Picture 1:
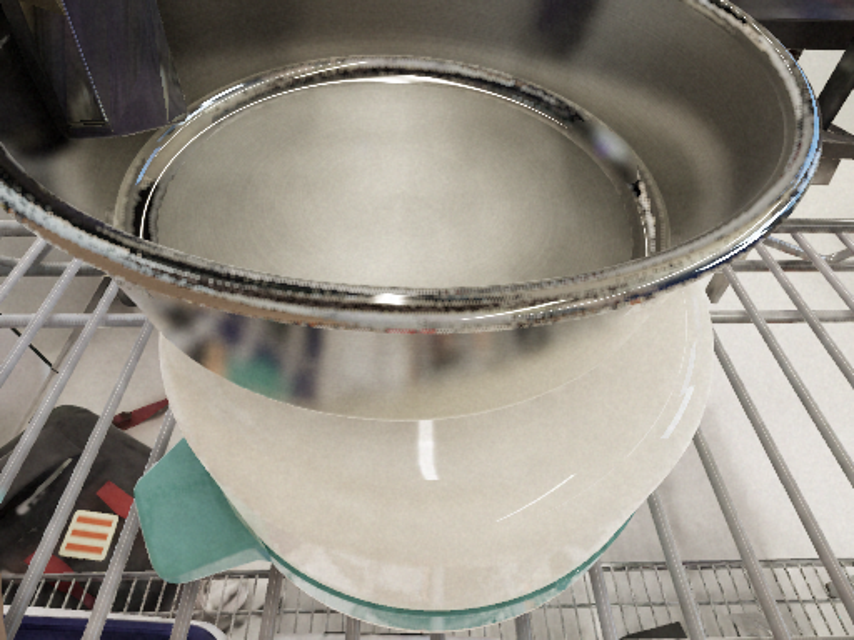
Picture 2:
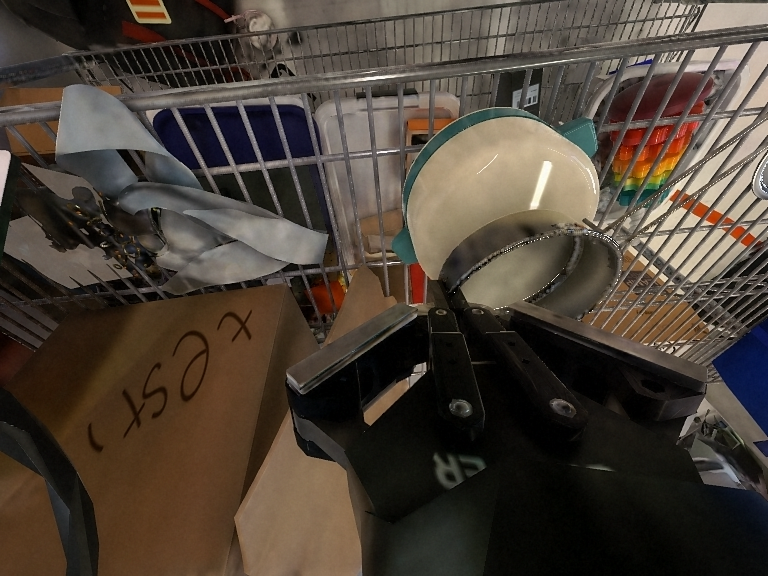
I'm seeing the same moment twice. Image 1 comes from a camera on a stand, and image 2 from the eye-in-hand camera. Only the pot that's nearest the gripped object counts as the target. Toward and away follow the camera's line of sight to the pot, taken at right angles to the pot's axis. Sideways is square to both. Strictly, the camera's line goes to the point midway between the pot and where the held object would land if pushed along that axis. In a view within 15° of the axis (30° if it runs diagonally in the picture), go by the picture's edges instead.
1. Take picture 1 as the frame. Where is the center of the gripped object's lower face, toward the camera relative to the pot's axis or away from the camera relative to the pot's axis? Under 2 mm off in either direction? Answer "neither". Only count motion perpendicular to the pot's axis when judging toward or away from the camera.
toward
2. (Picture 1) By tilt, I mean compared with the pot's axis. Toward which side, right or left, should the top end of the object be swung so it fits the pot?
left
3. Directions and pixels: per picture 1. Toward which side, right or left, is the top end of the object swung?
right
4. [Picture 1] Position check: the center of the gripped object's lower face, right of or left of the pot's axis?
left
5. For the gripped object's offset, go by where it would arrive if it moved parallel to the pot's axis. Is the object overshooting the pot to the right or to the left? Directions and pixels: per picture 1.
left
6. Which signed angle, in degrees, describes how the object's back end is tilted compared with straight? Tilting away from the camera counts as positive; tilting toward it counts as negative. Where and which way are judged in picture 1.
-2°
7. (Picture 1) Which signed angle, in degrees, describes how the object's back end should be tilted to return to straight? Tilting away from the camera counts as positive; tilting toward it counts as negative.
+2°
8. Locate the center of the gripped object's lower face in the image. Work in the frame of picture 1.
(402,198)
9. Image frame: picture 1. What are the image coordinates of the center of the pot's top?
(438,257)
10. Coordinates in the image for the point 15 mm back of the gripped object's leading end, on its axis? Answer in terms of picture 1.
(404,117)
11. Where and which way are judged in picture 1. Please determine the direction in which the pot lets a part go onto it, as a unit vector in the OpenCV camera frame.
[-0.01, 0.64, 0.77]
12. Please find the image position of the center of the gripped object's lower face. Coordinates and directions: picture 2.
(505,268)
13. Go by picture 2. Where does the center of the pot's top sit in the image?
(506,240)
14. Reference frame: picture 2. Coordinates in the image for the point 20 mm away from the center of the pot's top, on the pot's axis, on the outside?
(519,259)
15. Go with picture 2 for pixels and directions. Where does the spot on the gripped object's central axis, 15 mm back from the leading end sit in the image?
(515,286)
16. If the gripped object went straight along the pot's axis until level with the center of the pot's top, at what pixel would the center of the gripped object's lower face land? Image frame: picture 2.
(494,249)
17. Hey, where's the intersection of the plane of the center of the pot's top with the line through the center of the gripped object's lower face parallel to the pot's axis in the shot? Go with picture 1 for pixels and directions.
(404,278)
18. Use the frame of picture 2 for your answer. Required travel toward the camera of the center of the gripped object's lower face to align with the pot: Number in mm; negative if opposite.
1.3
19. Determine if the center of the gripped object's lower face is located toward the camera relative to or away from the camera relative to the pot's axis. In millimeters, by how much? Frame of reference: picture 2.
1.3 mm away
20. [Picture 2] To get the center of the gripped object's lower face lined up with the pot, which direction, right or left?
right
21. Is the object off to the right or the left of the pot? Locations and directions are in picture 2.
It's off to the left.
